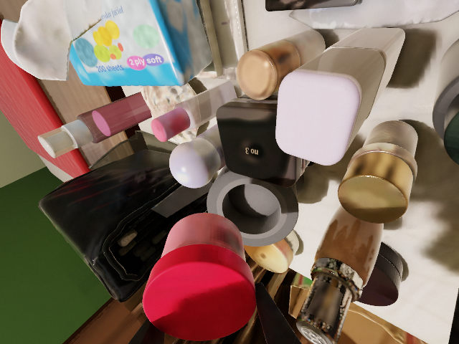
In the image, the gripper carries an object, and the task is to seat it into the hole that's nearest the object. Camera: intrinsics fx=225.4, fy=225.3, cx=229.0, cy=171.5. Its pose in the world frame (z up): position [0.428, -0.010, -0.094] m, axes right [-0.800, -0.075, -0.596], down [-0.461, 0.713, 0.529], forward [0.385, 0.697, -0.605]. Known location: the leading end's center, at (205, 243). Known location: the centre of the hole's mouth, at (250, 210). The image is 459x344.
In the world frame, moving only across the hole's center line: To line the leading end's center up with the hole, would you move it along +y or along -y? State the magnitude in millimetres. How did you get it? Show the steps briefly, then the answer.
Move right ≈ 24.6 mm, along [-0.93, 0.10, -0.35]
Move farther from the camera ≈ 4.5 mm, along [-0.03, 0.94, 0.34]
y: 24.6 × 0.1 + 4.5 × 0.94 = 6.7 mm
Answer: +y, 6.7 mm

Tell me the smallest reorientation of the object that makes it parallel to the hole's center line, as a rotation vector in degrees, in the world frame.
[-5, 14, 3]

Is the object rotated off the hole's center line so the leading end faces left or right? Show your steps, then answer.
Leading end at (205, 243)
30 mm back along its center line: (202, 281)
If it were straight, that would be at (188, 281)
The difference has a component of 13.5 px right
At about 1.86 px/mm, that's 13.5 / 1.86 = 7.3 mm
Its rear end leans asin(7.3 / 30) = 14° that way, so its leading end points left
Answer: left

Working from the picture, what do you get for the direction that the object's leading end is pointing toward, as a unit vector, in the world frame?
[0.57, 0.37, -0.73]

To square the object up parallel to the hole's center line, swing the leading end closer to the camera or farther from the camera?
closer

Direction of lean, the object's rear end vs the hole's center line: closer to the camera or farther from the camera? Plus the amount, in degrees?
closer, 5°

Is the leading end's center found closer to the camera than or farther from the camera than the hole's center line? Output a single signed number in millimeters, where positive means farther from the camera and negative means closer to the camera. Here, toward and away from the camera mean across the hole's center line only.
-4.5

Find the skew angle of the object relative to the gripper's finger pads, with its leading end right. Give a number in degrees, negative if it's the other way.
0

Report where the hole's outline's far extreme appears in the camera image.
(242, 232)

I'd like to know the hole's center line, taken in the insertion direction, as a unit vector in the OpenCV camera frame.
[0.21, -0.39, 0.90]

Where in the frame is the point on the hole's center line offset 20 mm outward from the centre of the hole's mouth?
(247, 223)

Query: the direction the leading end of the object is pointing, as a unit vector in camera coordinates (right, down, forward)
[-0.05, -0.39, 0.92]

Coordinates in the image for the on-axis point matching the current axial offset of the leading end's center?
(239, 261)

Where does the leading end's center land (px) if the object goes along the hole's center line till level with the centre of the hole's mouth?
(226, 197)
